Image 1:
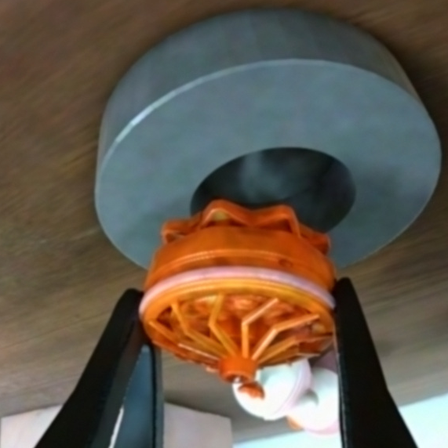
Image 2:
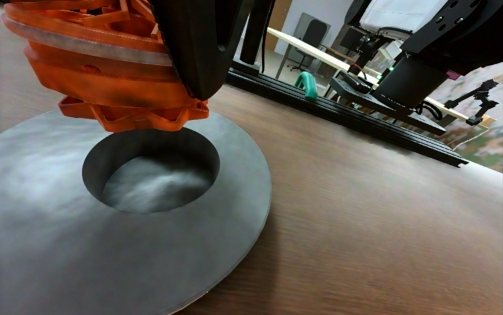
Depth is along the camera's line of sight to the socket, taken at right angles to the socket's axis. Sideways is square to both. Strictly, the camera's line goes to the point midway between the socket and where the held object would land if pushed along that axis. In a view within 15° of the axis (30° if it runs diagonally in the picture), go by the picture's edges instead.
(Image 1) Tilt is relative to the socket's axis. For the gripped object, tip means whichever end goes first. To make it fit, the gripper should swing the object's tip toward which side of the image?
Left
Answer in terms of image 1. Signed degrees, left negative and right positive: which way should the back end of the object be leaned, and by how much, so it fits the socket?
+8.4°
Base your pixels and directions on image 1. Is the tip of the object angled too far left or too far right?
Too far right
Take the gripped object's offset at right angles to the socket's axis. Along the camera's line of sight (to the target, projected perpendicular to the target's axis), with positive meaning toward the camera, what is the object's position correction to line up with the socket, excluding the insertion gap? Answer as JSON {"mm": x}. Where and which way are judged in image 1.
{"mm": -6.4}
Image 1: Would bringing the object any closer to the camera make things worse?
Yes
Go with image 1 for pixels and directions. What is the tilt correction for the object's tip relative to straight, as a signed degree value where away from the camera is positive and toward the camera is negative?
-3.7°
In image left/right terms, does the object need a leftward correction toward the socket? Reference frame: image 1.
No
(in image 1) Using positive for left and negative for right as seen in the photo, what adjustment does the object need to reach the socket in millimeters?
-11.7 mm
